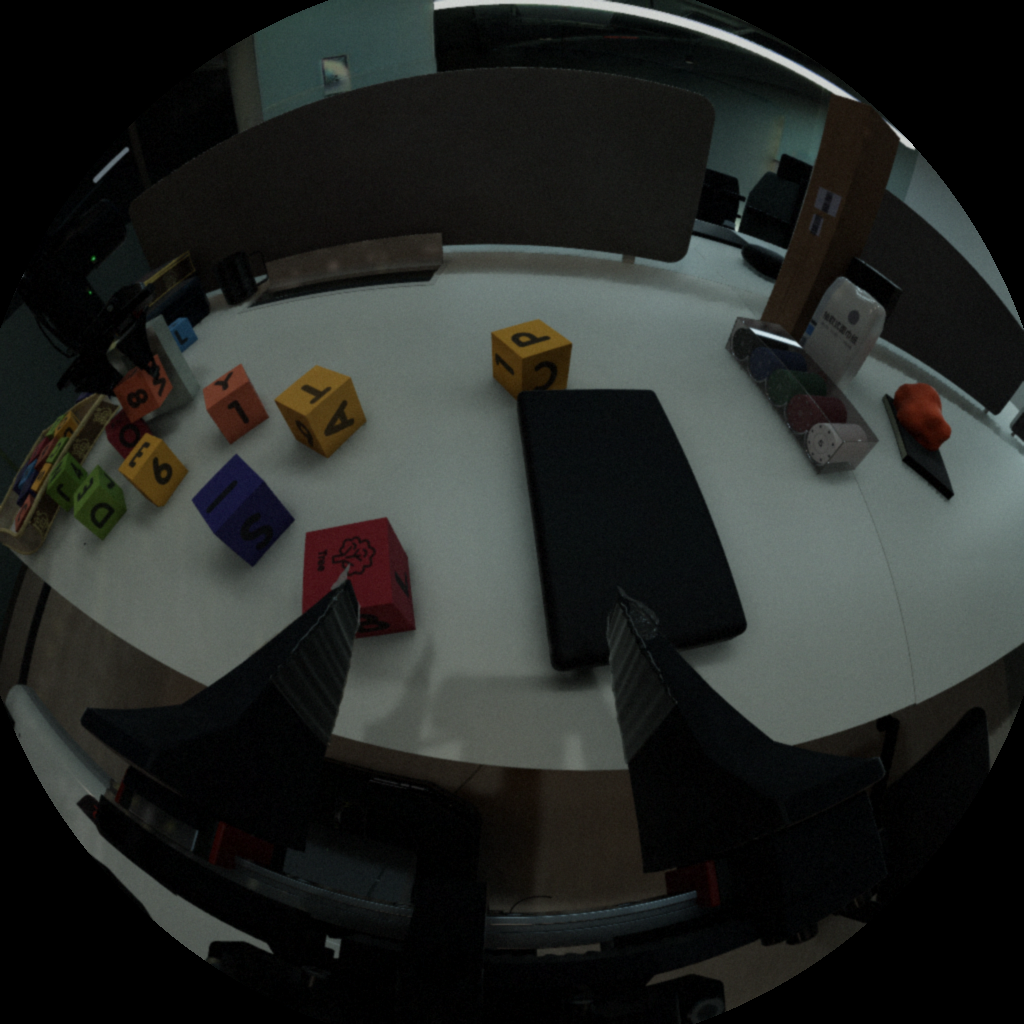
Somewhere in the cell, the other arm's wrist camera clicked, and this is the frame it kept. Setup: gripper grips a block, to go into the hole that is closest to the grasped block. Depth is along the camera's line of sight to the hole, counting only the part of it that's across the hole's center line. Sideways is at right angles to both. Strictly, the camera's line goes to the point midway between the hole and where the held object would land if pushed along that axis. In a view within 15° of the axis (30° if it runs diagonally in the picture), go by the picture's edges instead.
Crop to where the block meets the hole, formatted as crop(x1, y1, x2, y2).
crop(80, 290, 220, 430)
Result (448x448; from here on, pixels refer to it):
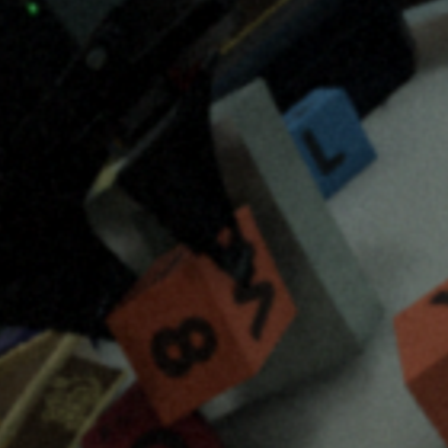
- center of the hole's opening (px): [196, 241]
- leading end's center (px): [226, 285]
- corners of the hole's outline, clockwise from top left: [128, 216], [209, 169], [266, 267], [186, 308]
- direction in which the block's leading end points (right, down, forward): [-0.39, -0.69, 0.61]
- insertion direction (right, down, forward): [-0.25, -0.82, 0.52]
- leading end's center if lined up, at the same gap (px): [178, 266]
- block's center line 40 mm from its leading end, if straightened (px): [185, 351]
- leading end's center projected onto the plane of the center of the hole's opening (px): [242, 260]
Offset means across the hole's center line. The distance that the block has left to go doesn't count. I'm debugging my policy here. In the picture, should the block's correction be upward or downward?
Upward
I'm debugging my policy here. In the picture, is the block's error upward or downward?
Downward
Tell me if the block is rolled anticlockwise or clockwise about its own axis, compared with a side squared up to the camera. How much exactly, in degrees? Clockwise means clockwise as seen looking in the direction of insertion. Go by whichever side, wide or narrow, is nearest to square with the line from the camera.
clockwise, 19.4°
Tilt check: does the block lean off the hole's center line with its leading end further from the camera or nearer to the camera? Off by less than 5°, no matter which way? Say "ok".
further
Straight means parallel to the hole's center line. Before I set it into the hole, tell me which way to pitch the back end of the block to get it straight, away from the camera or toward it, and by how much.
Away from the camera by 11.0°
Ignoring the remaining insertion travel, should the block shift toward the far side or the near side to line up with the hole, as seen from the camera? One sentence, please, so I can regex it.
It should shift toward the far side.
